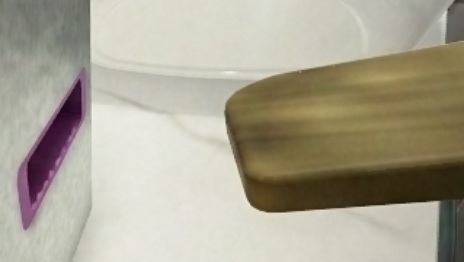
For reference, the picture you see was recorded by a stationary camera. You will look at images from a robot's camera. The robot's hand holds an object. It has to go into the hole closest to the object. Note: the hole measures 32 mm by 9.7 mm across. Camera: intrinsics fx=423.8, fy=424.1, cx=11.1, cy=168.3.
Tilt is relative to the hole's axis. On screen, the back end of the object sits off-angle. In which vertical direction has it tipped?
Up
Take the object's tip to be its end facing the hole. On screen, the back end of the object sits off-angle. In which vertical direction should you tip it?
Down
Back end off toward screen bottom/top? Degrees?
Toward screen top, 14°
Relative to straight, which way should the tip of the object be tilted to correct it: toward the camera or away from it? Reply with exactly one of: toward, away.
toward
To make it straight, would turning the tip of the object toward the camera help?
Yes
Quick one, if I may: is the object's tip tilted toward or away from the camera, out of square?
Away
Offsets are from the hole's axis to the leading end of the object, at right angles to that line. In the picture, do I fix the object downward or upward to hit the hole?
Fix it downward in the picture.
